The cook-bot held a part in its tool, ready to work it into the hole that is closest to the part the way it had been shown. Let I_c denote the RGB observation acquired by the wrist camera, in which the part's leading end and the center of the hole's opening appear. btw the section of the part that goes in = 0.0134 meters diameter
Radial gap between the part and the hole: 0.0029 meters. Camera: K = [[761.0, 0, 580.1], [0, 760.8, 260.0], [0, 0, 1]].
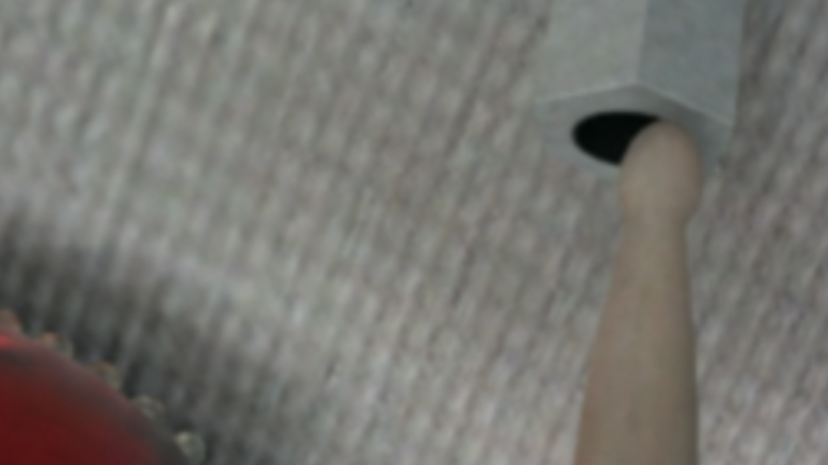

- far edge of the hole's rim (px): x=628, y=167
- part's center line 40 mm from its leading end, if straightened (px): x=639, y=370
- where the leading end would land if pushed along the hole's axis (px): x=667, y=126
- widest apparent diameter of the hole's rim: 112 px
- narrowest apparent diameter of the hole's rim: 53 px
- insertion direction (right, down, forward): [0.14, -0.94, 0.33]
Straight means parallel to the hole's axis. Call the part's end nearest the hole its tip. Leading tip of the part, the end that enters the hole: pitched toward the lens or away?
Away
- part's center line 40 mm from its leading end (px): x=645, y=349
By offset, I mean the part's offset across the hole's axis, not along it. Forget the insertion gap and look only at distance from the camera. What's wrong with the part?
Too close to the camera.
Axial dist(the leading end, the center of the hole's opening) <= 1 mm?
yes
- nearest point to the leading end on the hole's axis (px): x=630, y=144
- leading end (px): x=667, y=129
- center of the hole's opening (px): x=630, y=141
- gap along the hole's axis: 1 mm
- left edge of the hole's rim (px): x=575, y=135
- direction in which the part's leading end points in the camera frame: [0.13, -0.83, 0.53]
